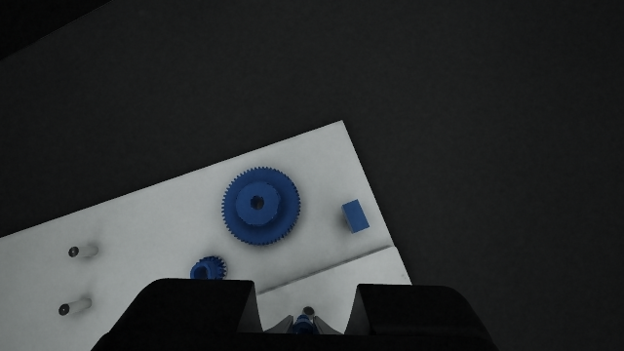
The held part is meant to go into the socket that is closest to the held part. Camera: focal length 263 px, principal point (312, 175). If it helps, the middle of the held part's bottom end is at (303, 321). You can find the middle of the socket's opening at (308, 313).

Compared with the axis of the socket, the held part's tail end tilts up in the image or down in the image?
Up
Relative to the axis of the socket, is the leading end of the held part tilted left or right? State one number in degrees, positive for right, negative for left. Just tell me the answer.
-4
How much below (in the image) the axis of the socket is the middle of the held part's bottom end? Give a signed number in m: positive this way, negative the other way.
0.0002
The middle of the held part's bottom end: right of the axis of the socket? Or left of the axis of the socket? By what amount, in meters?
Left, 0.0021 m
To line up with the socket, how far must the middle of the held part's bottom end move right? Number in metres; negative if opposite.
0.0021
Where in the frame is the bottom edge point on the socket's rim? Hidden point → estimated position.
(308, 320)
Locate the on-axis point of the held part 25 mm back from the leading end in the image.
(302, 332)
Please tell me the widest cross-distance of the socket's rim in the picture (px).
14 px
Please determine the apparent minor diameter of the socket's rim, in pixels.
13 px
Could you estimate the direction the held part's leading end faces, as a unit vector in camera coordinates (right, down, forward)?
[-0.02, 0.29, 0.96]
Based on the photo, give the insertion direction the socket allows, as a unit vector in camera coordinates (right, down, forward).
[0.05, 0.24, 0.97]
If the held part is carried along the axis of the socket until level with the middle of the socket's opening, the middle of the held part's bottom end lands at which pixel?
(305, 313)
